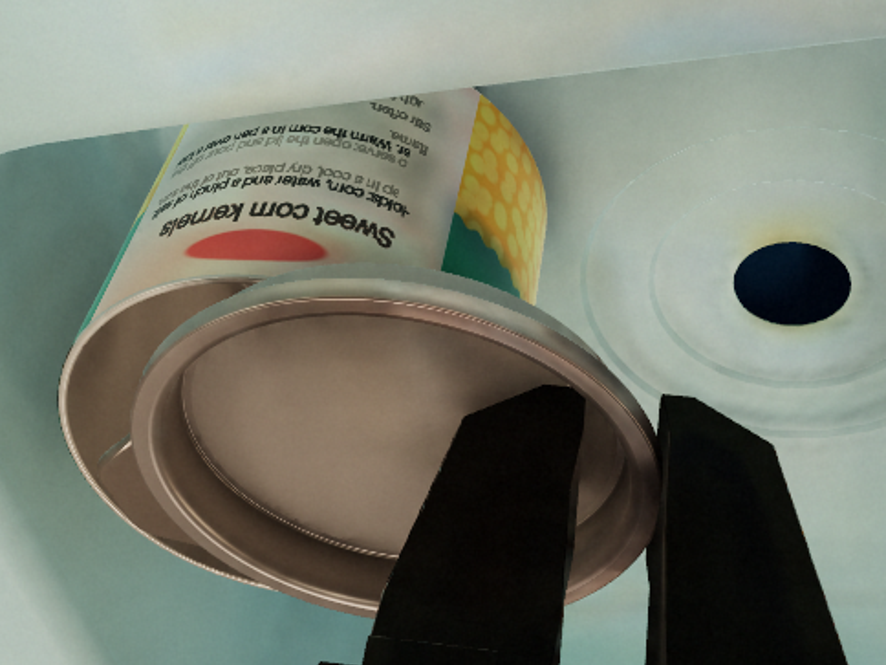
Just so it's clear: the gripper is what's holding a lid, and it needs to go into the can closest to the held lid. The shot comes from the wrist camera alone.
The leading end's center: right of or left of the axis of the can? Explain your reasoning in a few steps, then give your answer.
Leading end at (403, 419), can at (281, 451)
Gap along the axis ≈ 4.8 mm
Pushed straight in, it lands at (410, 391)
Its miss has a component of 108.5 px right
Scale that way ≈ 7.92 px/mm
Offset = 108.5 / 7.92 = 13.7 mm
Answer: Right

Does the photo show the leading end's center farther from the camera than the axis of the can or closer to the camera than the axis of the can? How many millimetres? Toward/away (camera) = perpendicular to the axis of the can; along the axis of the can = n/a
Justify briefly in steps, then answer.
Leading end at (403, 419), can at (281, 451)
Gap along the axis ≈ 4.8 mm
Pushed straight in, it lands at (410, 391)
Its miss has a component of 91.5 px closer to the camera
Scale that way ≈ 5.36 px/mm
Offset = 91.5 / 5.36 = 17.1 mm
Answer: Closer, 17.1 mm

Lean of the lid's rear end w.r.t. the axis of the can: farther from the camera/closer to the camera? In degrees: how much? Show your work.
Leading end at (403, 419)
10 mm back along its center line: (390, 489)
If it were straight, that would be at (388, 484)
The difference has a component of 4.6 px farther from the camera
At about 5.72 px/mm, that's 4.6 / 5.72 = 0.8 mm
Its rear end leans asin(0.8 / 10) = 5° that way, so its leading end points closer to the camera
Answer: Farther, 5 degrees
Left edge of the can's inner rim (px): (65, 393)
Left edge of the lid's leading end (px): (181, 366)
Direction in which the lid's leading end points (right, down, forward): [0.13, -0.65, 0.75]
